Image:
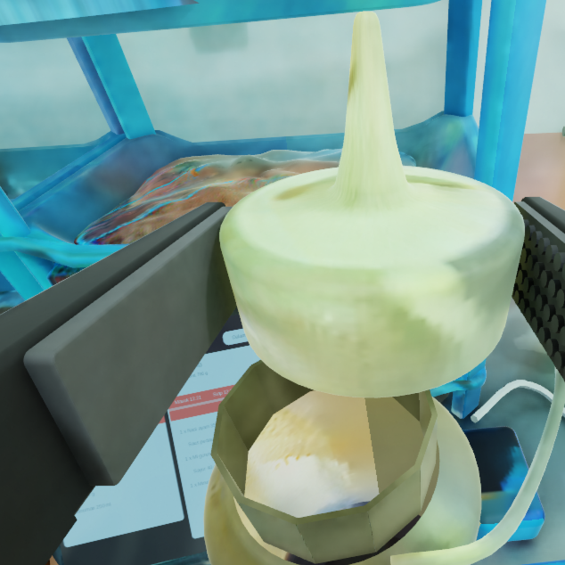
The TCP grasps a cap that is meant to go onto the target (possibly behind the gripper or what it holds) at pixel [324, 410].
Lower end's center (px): [374, 305]
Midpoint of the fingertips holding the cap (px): [373, 235]
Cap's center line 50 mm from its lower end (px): [368, 77]
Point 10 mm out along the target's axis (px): [317, 385]
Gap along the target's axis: 20.4 mm
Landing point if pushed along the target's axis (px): [379, 359]
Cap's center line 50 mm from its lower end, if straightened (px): [351, 81]
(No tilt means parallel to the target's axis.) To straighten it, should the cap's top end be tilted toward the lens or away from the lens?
Toward the lens, 4 degrees.
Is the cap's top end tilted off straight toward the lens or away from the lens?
Away from the lens, 4 degrees.
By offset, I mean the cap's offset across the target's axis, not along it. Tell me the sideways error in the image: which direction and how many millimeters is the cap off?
Right, 17.3 mm
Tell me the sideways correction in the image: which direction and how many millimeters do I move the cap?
Left, 17.3 mm
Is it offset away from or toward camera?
Away
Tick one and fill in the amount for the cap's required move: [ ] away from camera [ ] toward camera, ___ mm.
Toward camera, 14.1 mm
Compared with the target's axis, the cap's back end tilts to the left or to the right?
Right
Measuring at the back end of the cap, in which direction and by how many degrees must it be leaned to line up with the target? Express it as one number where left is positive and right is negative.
+4°
